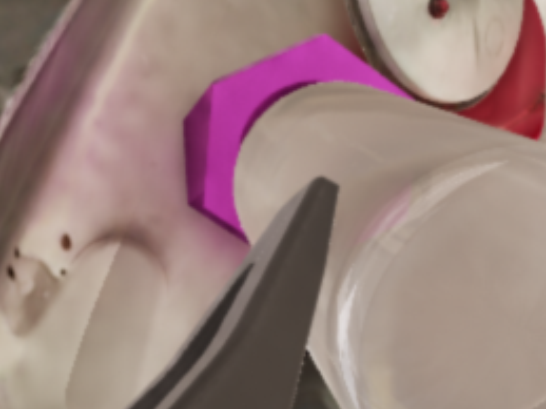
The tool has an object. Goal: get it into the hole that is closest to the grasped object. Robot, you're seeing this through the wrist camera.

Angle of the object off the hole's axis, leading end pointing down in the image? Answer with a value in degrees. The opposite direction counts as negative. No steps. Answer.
0
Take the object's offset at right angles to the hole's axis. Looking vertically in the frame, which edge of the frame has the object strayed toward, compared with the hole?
The top edge
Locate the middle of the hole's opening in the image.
(313, 155)
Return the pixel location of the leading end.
(337, 185)
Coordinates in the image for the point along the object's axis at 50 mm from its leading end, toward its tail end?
(378, 229)
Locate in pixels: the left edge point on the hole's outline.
(238, 158)
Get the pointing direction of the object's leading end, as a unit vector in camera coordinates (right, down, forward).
[-0.25, -0.05, 0.97]
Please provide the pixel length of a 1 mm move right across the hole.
2.2
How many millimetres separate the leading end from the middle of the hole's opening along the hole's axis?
Can't tell exactly when looking along the axis: about 75 to 106 mm. A side view would help.
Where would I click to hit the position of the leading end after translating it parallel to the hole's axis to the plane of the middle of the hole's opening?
(297, 137)
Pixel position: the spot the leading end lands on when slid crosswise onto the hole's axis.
(360, 211)
